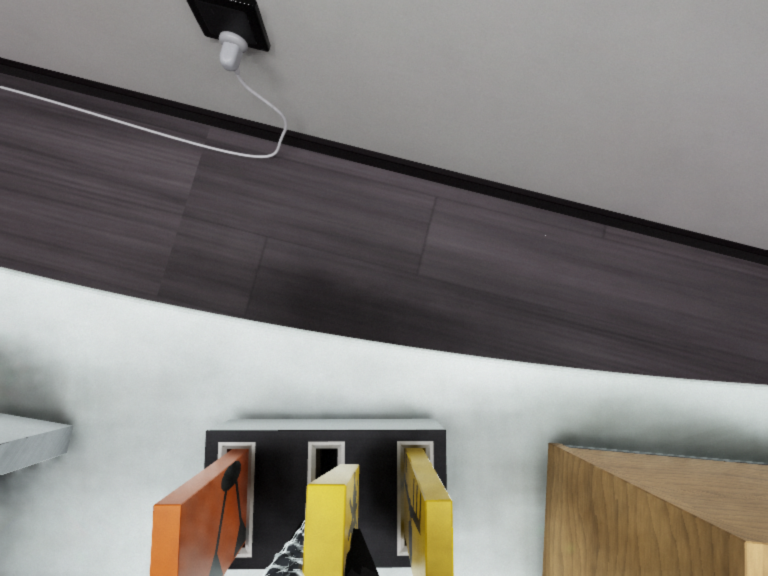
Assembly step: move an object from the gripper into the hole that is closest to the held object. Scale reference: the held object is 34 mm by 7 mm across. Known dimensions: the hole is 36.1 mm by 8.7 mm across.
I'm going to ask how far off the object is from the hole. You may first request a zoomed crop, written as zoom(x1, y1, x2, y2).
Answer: zoom(210, 356, 430, 576)
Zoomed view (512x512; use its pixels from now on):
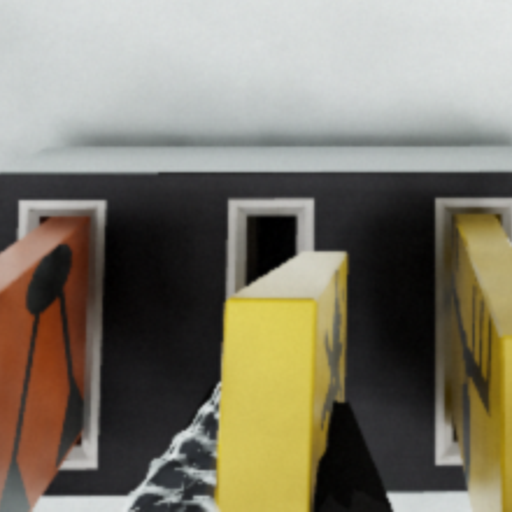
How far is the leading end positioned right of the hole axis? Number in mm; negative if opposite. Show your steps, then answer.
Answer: Leading end at (321, 373), hole at (269, 331)
Gap along the axis ≈ 17.0 mm
Pushed straight in, it lands at (325, 339)
Its miss has a component of 56.6 px right
Scale that way ≈ 6.17 px/mm
Offset = 56.6 / 6.17 = 9.2 mm
So: 9.2
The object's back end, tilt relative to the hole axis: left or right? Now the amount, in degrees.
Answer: left, 2 degrees
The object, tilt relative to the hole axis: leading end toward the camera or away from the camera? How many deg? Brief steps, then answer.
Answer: If it were straight, the object would be seen about 17° from end-on
It's seen about 8° from end-on
Its back end leans 17 - 8 = 9° toward the camera, so its leading end points away from the camera
So: away, 9 degrees
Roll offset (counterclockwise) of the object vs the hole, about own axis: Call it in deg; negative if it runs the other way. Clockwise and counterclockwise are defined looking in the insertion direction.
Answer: -1
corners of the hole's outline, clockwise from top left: (238, 211), (302, 210), (300, 453), (235, 455)
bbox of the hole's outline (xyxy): [235, 210, 302, 455]
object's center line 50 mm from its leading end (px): (298, 439)
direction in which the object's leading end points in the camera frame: [-0.02, 0.30, 0.95]
